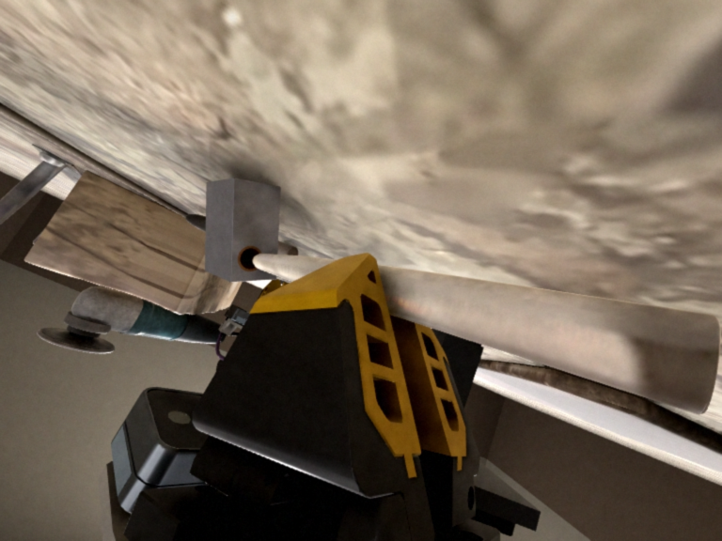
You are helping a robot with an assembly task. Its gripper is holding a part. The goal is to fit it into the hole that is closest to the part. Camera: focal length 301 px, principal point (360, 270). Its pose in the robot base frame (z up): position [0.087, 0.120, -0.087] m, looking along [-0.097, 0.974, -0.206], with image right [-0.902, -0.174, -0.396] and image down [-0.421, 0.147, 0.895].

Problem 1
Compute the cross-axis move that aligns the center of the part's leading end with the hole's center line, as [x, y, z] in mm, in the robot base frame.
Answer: [3.1, -2.5, 1.0]

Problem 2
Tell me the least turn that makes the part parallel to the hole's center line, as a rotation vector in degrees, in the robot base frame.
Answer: [-1, 1, 1]

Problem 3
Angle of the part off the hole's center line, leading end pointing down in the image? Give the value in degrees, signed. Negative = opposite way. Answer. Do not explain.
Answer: 1.1

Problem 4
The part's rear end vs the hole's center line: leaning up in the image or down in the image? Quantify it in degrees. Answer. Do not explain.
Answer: up, 1.1 degrees

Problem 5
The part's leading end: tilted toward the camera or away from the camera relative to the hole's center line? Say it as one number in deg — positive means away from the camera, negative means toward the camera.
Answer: -1.3

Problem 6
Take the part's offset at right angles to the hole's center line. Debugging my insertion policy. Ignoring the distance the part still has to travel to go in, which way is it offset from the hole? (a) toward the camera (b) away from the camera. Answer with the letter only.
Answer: b

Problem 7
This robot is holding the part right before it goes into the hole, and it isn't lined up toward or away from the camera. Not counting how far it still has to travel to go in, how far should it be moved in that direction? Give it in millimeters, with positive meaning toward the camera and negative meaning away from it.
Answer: +4.1 mm

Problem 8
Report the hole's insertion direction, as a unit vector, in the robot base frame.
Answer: [0.63, 0.78, 0.00]

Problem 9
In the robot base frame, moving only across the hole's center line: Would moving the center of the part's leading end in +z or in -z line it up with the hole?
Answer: +z
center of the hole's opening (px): (250, 258)
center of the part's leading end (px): (257, 260)
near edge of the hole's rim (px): (240, 256)
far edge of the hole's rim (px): (260, 261)
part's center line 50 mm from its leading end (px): (308, 272)
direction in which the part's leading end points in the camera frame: [-0.72, -0.13, 0.68]
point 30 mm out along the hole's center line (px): (276, 266)
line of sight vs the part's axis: 28.1 degrees
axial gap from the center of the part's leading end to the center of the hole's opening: 0.1 mm
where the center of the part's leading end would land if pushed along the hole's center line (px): (257, 260)
